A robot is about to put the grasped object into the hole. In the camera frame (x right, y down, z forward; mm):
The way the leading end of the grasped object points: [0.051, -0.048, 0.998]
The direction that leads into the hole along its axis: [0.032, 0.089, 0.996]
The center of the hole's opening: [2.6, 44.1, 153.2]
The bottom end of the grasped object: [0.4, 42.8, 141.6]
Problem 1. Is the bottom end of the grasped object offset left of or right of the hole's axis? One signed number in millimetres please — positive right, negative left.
-2
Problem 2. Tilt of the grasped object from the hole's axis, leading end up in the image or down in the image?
Up
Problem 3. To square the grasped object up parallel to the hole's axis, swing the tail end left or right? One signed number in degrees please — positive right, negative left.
1
